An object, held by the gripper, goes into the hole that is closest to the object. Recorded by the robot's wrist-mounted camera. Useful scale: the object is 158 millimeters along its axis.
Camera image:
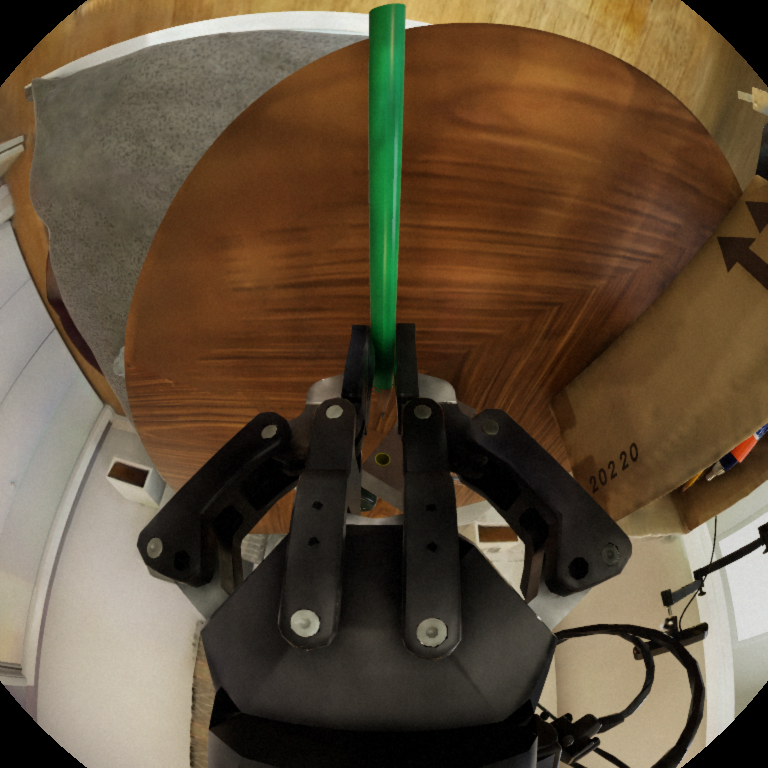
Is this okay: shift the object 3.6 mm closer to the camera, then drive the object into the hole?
Yes. It's already straight, so go ahead.
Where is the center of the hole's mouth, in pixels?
(382, 459)
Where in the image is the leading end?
(382, 418)
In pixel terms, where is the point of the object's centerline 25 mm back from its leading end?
(383, 382)
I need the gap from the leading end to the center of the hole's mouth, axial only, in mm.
32.6
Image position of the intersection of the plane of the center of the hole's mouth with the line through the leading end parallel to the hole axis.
(382, 453)
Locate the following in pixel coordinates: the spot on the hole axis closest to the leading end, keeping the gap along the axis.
(382, 424)
